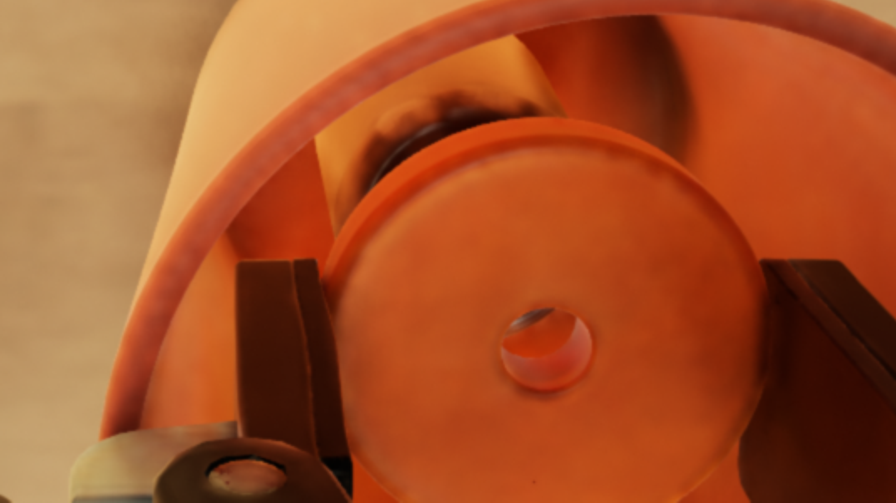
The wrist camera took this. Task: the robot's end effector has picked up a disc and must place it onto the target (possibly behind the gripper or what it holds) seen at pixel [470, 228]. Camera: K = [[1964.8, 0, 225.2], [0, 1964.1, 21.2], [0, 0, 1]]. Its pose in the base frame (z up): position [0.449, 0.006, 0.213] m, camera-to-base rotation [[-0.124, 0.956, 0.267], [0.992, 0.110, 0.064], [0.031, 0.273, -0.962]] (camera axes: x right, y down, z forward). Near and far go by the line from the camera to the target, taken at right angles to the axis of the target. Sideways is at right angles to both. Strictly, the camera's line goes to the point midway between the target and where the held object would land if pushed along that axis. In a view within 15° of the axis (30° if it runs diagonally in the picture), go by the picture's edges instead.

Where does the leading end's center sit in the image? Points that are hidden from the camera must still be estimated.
(531, 315)
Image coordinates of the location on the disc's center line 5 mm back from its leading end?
(543, 338)
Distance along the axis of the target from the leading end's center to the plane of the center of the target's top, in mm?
27 mm
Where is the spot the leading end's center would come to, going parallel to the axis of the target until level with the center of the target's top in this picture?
(481, 200)
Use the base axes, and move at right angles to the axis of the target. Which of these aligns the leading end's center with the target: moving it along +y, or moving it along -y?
-y
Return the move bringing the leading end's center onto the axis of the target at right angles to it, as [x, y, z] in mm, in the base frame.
[3.0, -0.6, 0.0]
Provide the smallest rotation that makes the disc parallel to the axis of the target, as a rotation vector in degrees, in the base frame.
[0, 1, 0]
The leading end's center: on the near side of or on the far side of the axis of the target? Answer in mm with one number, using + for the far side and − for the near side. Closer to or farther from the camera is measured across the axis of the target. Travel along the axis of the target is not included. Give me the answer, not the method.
-2
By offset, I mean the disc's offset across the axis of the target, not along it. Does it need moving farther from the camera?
Yes.
